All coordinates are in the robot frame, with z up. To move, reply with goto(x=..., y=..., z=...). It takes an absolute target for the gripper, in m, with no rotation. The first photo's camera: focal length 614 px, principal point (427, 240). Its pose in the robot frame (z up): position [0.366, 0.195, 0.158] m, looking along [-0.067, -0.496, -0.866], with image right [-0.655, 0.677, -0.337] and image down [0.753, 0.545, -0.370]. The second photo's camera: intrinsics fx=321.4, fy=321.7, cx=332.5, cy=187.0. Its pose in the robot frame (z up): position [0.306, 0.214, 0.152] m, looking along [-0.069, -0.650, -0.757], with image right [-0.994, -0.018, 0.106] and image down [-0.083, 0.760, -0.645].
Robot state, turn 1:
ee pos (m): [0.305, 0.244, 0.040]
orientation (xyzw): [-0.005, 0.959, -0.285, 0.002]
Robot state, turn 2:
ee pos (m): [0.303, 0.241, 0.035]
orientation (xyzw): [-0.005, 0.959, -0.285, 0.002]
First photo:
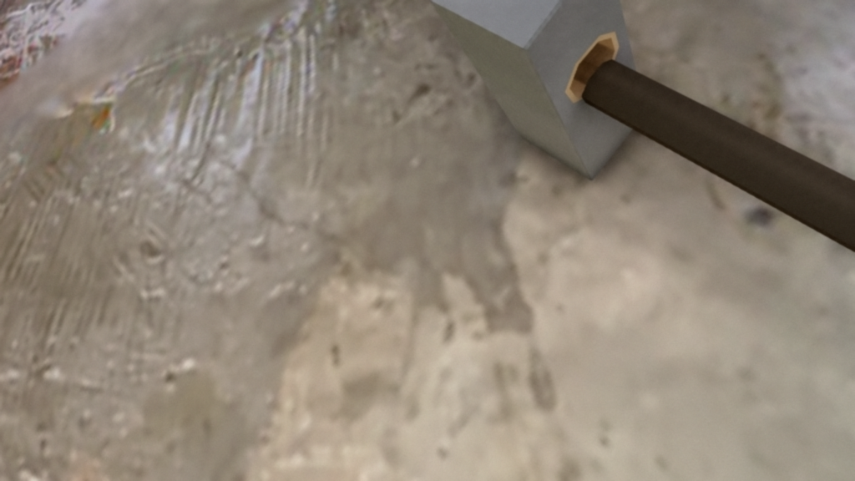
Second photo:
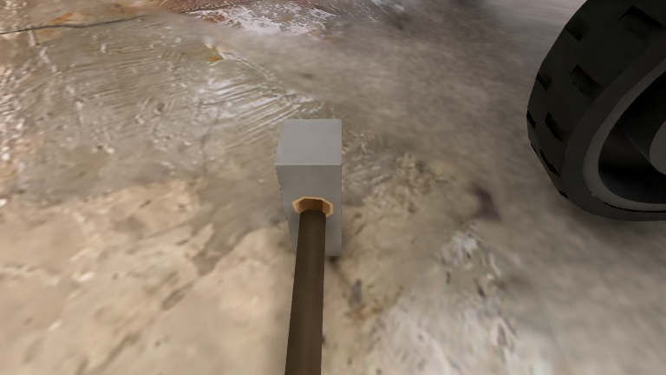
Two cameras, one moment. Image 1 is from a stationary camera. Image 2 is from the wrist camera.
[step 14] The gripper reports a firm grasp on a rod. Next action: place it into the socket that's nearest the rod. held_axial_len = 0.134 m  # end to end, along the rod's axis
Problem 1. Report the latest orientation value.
[-0.005, 0.959, -0.285, 0.002]
